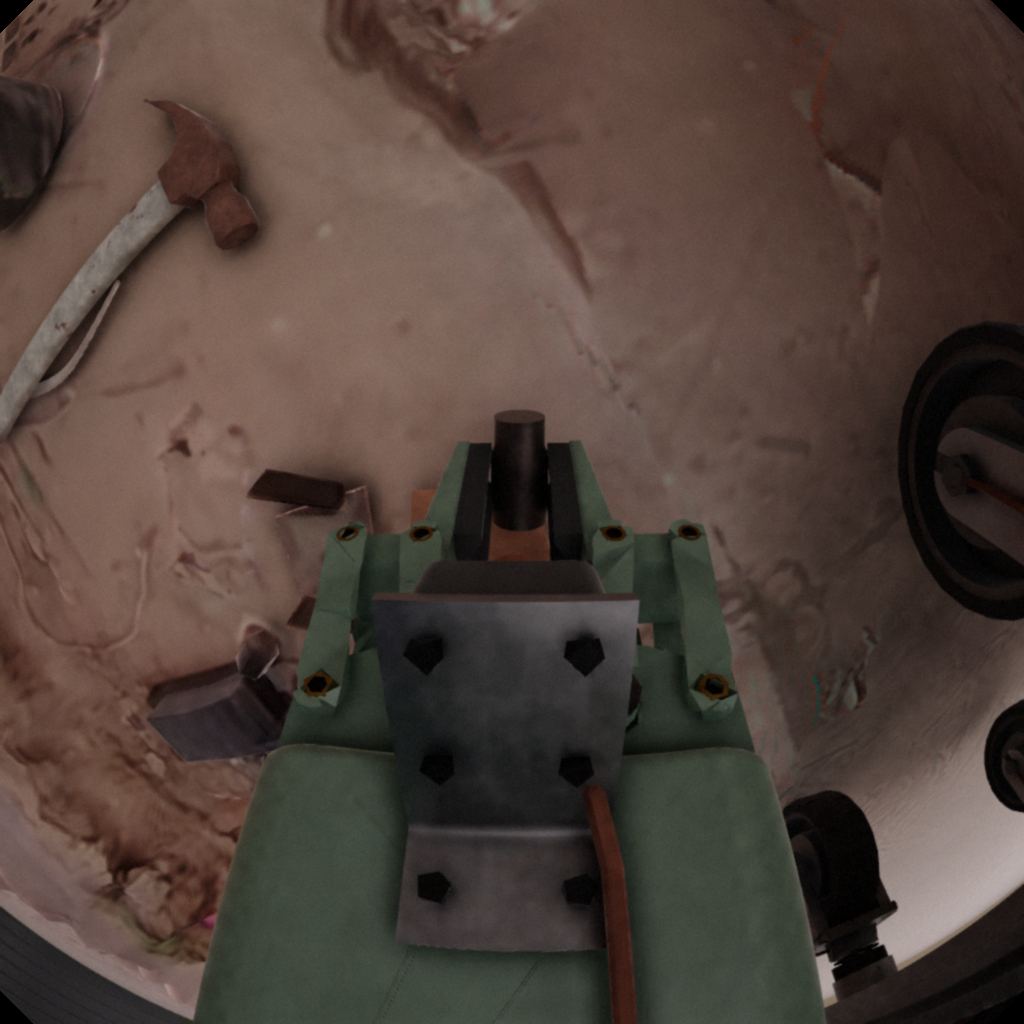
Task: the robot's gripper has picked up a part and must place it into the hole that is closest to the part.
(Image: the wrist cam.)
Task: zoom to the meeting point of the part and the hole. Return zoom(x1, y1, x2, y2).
zoom(410, 400, 670, 660)
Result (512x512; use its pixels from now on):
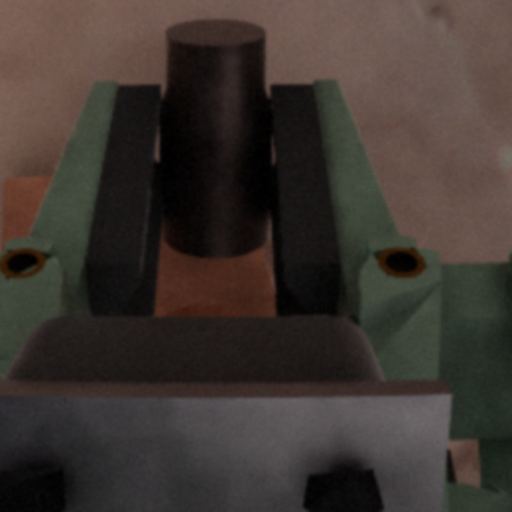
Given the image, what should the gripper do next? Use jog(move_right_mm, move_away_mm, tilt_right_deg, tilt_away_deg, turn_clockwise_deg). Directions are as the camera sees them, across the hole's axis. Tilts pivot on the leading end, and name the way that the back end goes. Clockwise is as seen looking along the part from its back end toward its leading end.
jog(-2.1, 1.8, 1, -11, 0)
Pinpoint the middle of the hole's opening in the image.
(202, 339)
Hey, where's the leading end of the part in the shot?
(215, 232)
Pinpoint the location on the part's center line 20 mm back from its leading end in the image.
(215, 131)
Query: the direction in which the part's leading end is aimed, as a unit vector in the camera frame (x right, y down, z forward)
[0.01, 0.89, 0.45]
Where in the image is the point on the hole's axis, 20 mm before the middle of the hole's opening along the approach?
(203, 265)
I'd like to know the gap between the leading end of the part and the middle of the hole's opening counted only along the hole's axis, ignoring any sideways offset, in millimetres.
29
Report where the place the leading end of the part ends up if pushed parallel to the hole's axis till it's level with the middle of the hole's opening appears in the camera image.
(213, 345)
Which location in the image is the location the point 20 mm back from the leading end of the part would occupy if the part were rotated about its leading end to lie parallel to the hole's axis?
(217, 140)
